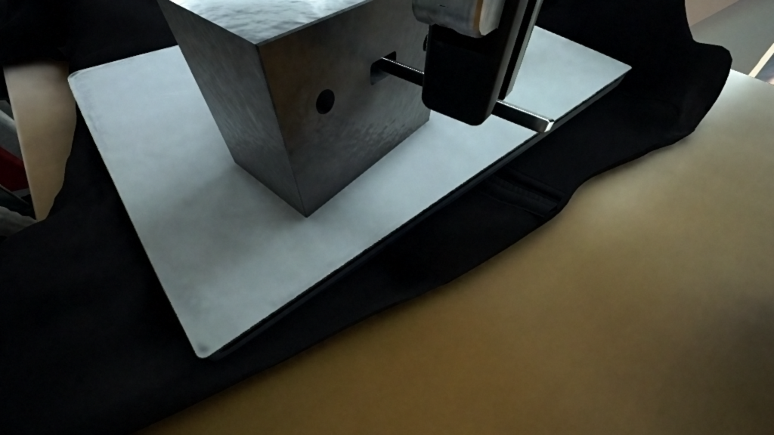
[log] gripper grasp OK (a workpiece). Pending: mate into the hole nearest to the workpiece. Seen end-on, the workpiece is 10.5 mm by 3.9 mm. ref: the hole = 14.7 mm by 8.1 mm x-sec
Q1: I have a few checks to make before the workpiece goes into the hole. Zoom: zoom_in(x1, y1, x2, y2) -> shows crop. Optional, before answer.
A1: zoom_in(350, 20, 450, 120)
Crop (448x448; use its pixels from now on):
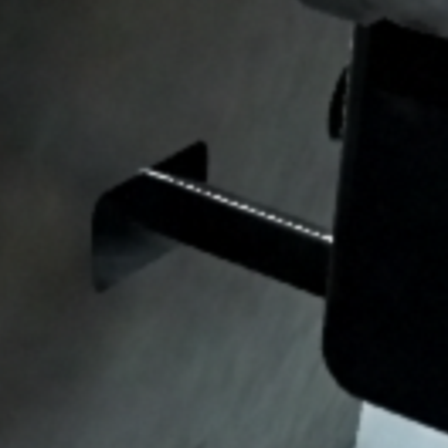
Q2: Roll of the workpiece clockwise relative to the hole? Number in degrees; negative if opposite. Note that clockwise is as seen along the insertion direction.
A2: 26
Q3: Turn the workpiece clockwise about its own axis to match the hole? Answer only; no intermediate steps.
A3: no
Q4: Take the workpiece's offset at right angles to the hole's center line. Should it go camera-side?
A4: No.
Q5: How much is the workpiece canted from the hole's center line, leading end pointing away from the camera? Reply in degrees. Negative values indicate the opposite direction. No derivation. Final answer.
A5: 1
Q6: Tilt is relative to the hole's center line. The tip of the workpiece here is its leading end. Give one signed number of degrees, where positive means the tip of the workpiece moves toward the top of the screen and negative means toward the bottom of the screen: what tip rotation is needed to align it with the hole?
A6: 2
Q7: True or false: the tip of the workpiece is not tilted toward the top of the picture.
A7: True
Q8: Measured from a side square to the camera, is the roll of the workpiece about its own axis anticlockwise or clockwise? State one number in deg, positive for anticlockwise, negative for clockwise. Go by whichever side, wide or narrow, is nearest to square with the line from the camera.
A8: 5
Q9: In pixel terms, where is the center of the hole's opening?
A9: [151, 216]
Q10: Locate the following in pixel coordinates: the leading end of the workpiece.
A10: [162, 200]
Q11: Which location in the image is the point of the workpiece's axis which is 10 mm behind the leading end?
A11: [264, 239]
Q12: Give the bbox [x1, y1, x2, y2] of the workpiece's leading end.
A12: [116, 164, 205, 232]
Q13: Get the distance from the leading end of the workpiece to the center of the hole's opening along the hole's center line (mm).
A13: 1.9 mm
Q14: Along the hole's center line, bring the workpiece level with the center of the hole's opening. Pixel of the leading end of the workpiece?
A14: [143, 192]
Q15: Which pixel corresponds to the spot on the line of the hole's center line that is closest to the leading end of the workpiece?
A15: [169, 224]
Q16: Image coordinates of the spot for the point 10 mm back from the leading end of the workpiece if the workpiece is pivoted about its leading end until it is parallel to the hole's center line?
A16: [263, 245]
